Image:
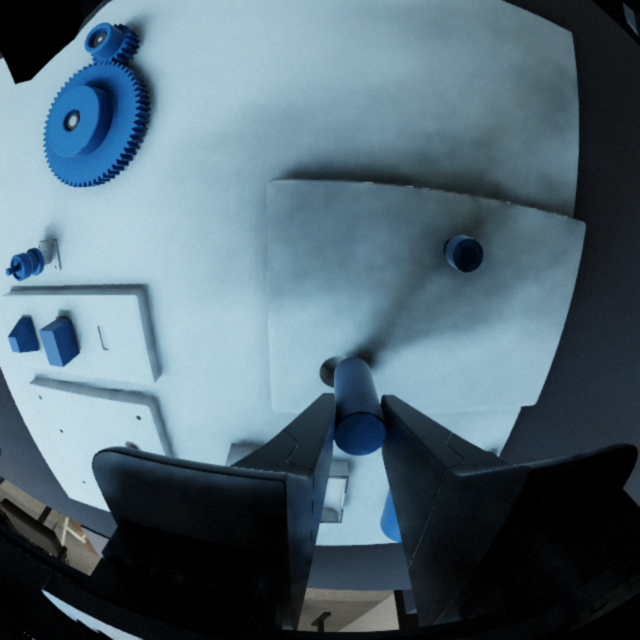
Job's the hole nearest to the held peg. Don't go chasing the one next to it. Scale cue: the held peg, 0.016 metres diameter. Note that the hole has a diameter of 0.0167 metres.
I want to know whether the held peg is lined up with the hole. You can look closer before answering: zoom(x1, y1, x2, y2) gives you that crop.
zoom(280, 300, 460, 480)
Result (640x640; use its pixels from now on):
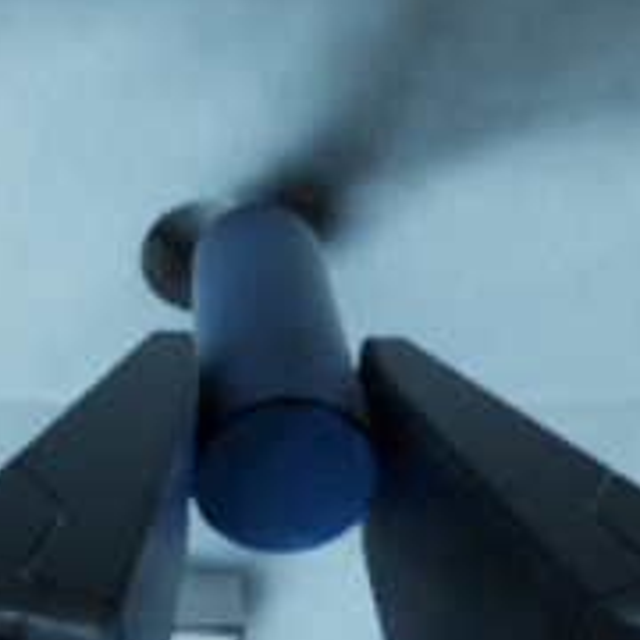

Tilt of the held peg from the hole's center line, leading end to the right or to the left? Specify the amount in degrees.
right, 1°

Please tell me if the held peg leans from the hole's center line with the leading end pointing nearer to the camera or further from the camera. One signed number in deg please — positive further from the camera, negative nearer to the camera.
10

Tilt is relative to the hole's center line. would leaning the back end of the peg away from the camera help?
yes

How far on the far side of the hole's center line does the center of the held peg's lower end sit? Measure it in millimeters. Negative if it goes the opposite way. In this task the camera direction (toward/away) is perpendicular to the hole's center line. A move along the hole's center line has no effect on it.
-0.6

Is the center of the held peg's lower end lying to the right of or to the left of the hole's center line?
right

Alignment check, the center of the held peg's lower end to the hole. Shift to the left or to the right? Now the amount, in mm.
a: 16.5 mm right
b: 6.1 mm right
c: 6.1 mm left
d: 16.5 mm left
c
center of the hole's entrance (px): (208, 258)
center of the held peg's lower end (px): (257, 263)
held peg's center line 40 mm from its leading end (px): (279, 427)
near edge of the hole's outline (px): (199, 201)
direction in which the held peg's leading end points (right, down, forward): [0.04, -0.22, 0.98]
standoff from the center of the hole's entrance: 3.5 mm
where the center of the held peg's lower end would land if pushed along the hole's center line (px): (255, 248)
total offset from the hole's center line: 6.1 mm
